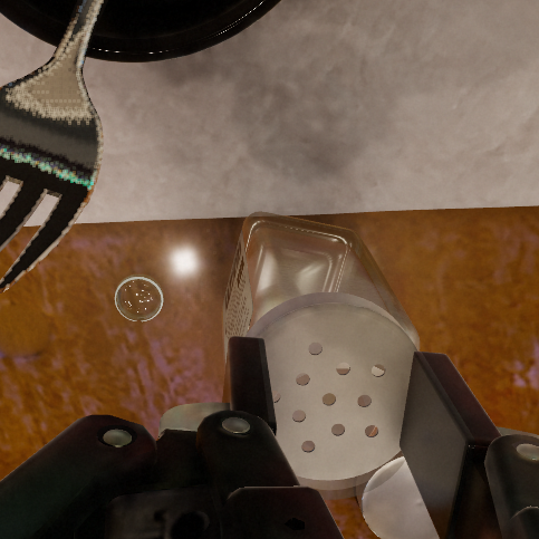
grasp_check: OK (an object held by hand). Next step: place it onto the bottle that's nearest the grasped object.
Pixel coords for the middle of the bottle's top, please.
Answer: (332, 431)
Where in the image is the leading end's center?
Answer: (324, 379)
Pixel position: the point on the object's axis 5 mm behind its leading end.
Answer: (327, 388)
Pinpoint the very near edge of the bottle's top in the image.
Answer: (312, 360)
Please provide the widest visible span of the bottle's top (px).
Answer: 167 px
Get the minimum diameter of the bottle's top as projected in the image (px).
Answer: 142 px
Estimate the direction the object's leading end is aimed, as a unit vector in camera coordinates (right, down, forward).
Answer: [0.05, -0.27, 0.96]
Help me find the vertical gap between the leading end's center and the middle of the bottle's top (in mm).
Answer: 3.0 mm
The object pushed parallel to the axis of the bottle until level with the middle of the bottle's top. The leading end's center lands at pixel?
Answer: (322, 373)
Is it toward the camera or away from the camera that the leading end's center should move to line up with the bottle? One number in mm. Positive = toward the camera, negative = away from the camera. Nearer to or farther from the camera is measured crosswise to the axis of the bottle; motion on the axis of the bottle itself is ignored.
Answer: -15.1
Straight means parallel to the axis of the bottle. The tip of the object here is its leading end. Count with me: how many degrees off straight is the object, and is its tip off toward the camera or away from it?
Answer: 4.8 degrees, away from the camera.
